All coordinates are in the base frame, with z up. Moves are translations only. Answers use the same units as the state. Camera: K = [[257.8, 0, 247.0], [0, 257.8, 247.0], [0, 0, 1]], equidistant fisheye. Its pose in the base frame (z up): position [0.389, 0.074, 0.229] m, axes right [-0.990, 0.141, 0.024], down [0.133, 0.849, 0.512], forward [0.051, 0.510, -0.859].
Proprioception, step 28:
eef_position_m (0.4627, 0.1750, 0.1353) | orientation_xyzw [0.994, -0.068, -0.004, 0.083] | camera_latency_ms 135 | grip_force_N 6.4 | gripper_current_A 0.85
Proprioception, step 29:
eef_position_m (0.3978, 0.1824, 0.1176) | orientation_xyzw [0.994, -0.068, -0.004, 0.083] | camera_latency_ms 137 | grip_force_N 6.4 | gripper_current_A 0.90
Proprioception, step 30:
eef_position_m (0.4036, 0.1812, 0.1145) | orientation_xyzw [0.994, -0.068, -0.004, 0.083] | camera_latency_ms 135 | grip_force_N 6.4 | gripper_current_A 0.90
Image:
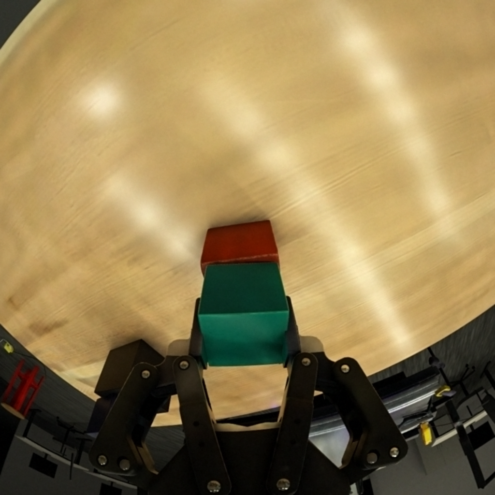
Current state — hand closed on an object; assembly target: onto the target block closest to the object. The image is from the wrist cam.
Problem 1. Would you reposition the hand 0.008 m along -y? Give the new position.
(0.4036, 0.1732, 0.1145)

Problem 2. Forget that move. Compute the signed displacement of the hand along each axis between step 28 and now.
(-0.0591, 0.0062, -0.0208)
